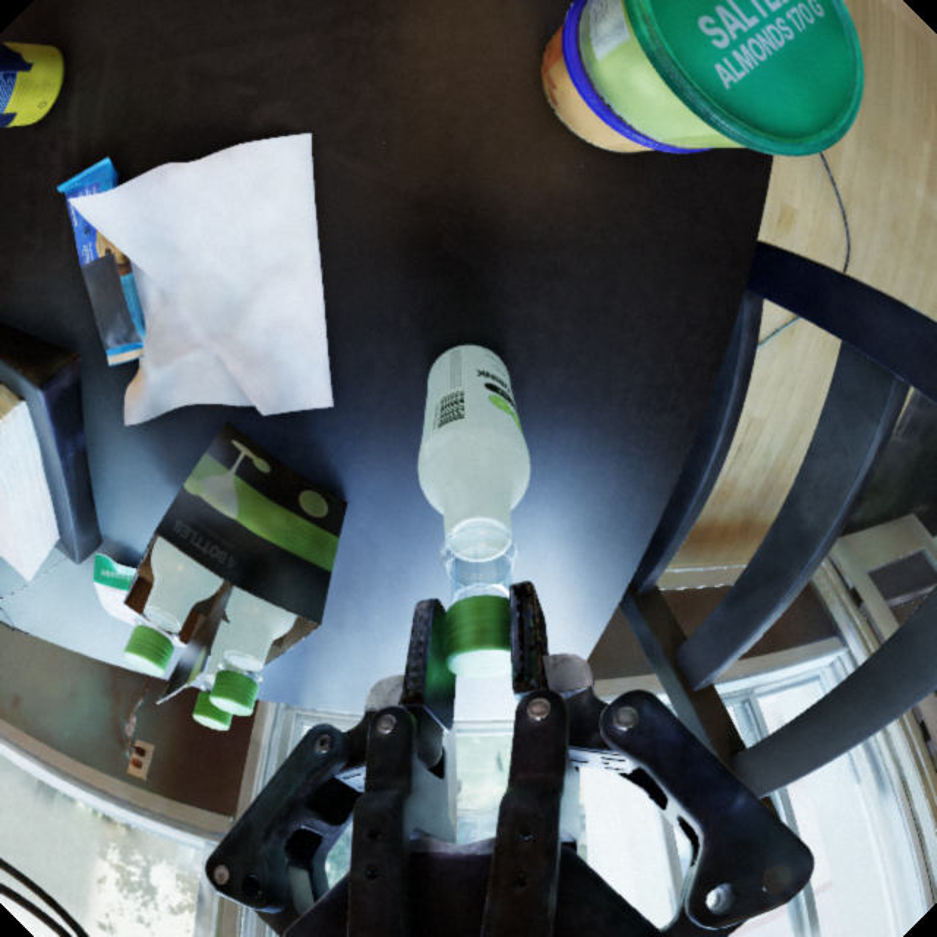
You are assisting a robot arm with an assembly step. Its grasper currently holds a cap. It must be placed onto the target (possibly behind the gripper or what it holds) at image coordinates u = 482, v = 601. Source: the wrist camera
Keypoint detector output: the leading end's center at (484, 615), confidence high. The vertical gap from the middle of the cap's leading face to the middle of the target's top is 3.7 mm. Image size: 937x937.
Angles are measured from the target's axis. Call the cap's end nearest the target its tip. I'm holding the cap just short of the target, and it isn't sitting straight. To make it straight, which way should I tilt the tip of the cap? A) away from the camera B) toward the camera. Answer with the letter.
A
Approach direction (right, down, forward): [-0.03, -0.60, 0.80]
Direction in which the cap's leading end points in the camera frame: [-0.01, -0.65, 0.76]
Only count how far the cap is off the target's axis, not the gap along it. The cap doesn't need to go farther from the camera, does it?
No, it doesn't.
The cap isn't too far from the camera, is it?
Yes, it is.
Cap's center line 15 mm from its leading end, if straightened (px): (487, 656)
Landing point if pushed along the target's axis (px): (483, 605)
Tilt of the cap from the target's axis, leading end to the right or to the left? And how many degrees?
Right, 1°
